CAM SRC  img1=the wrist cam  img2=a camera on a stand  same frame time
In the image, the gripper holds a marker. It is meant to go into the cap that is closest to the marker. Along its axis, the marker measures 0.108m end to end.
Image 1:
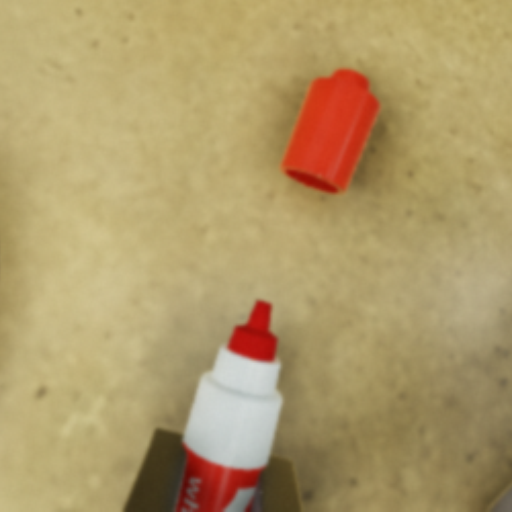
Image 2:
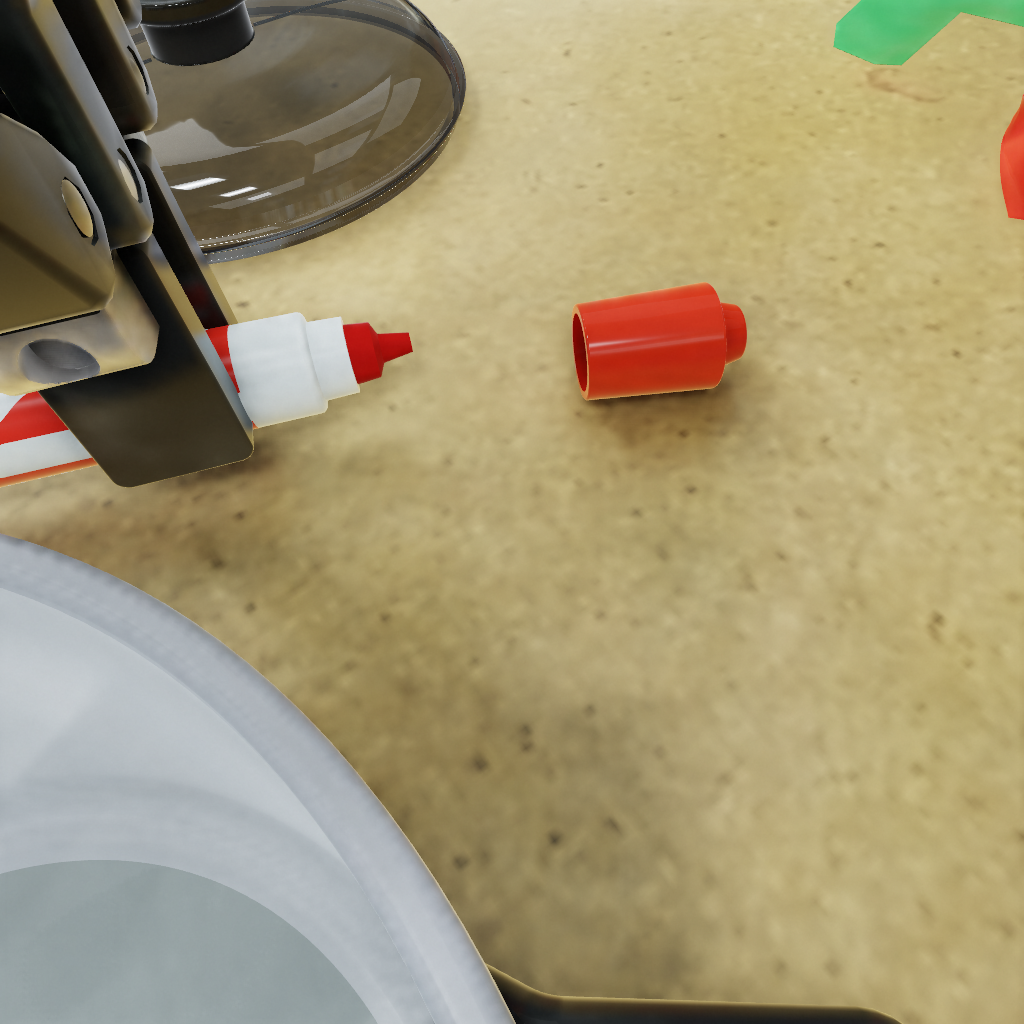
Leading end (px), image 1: (264, 302)
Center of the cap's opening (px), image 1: (311, 181)
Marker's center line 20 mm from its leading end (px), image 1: (236, 407)
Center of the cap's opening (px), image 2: (579, 352)
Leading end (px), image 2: (410, 341)
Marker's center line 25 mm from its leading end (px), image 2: (258, 374)
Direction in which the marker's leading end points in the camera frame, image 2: [0.97, -0.23, 0.11]
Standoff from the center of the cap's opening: 28.2 mm
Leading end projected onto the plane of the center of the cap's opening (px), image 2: (579, 319)
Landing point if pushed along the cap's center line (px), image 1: (313, 175)
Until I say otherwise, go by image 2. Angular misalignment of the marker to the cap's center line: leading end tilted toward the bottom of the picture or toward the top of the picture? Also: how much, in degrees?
Up, 5°
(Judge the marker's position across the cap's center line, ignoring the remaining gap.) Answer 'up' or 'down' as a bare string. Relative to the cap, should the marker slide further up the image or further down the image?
down
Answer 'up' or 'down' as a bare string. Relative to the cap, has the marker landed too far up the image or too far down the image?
up
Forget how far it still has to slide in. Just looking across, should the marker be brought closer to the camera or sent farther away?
farther away
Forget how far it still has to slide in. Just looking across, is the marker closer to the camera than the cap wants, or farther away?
closer
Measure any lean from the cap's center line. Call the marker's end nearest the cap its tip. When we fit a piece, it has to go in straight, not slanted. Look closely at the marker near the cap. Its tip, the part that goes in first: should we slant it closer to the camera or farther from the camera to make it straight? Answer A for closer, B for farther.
A
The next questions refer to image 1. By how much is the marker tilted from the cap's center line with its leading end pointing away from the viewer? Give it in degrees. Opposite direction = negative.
-1
